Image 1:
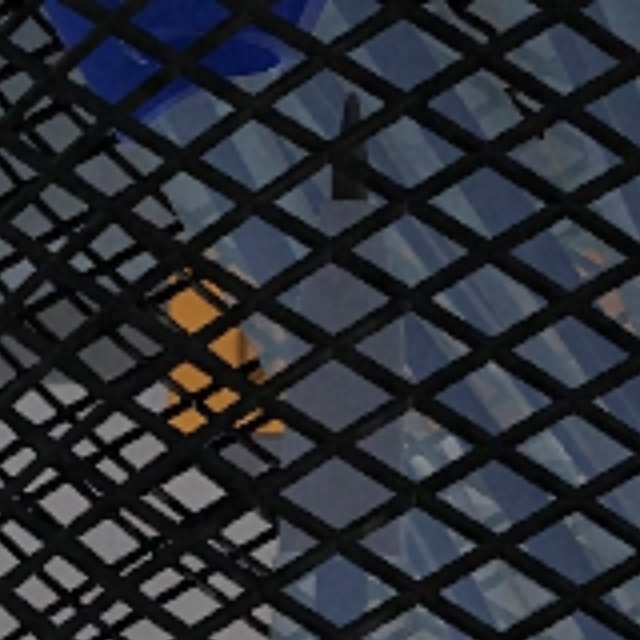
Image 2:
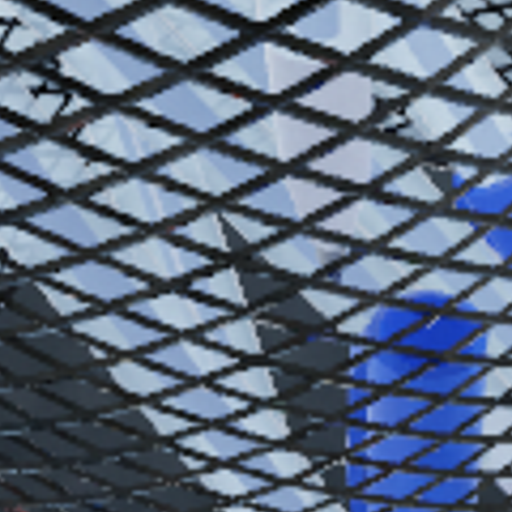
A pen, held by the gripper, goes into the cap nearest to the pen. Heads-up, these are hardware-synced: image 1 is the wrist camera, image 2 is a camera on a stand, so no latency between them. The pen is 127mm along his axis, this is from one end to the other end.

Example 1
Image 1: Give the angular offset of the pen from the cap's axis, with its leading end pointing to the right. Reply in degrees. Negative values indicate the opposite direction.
-1

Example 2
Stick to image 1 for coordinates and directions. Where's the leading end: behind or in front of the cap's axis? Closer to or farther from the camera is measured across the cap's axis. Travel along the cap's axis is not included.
Behind

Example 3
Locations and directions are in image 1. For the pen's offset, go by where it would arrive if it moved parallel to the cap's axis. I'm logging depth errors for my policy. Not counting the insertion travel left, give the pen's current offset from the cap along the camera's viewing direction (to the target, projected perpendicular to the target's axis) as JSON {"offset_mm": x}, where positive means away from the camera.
{"offset_mm": 1.7}

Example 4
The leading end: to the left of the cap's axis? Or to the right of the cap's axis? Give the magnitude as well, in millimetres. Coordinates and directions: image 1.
Right, 7.7 mm
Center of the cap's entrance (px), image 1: (209,55)
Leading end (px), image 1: (352,94)
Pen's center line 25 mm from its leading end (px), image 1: (341,560)
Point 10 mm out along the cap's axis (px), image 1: (203,246)
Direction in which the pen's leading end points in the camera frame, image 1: [0.03, -1.00, -0.06]
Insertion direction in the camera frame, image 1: [0.04, -1.00, -0.06]
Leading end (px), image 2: (333,290)
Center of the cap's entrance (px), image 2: (428,331)
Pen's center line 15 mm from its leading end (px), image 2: (325,143)
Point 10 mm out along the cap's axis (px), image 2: (431,240)
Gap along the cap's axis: 1.2 mm
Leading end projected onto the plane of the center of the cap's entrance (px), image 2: (334,301)
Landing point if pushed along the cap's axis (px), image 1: (353,71)
